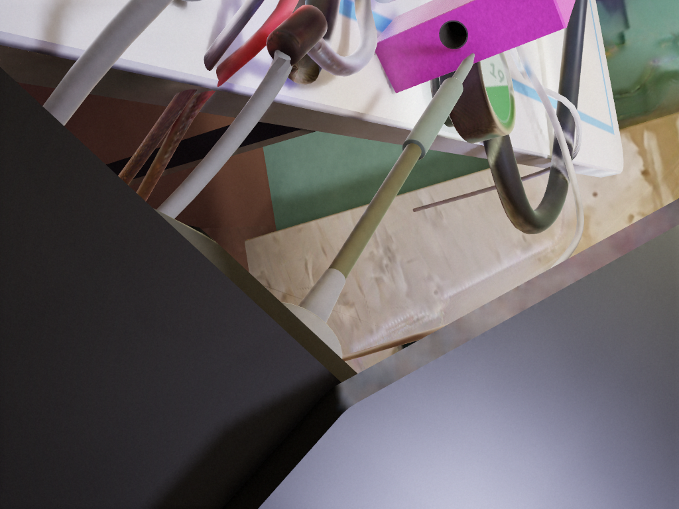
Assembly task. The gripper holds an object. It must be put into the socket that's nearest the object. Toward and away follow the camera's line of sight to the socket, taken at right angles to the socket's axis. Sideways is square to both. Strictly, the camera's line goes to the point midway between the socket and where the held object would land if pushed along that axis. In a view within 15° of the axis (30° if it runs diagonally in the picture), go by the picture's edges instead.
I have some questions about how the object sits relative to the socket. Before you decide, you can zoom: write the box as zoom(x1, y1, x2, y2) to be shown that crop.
zoom(420, 0, 540, 120)
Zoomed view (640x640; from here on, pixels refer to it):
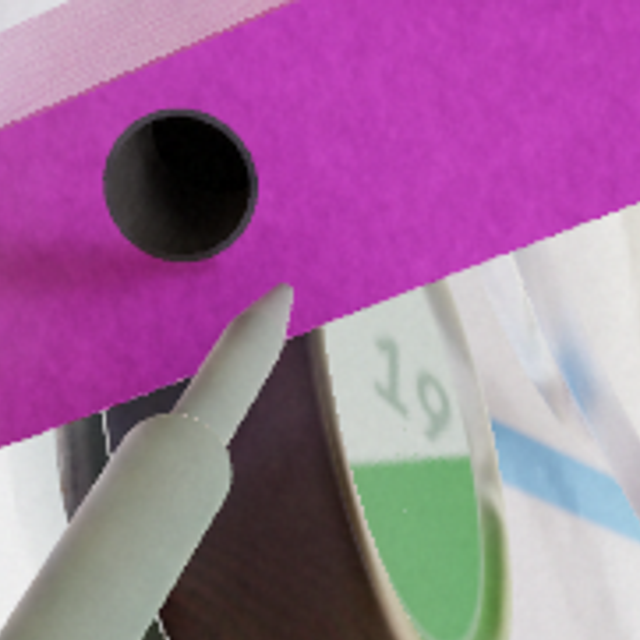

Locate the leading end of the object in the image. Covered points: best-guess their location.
(284, 291)

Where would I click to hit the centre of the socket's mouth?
(180, 186)

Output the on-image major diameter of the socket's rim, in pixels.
141

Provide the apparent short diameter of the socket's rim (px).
136

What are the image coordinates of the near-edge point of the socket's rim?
(215, 126)

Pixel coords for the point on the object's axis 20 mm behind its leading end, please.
(205, 418)

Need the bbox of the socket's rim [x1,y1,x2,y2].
[110, 116, 250, 254]

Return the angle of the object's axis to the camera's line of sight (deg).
27.2

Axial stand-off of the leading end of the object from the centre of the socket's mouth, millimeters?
6.3 mm

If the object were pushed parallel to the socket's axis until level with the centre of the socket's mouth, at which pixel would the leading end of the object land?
(302, 257)

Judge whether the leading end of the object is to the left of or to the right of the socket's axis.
Right

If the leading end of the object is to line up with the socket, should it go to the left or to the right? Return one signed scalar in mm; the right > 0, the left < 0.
-9.8

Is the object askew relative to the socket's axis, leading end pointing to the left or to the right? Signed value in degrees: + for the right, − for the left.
1.2

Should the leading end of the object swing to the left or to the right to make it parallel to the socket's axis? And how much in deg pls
1.2° left

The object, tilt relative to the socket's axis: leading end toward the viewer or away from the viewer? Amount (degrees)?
3.3° toward

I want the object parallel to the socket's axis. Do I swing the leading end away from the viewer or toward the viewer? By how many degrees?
3.3° away
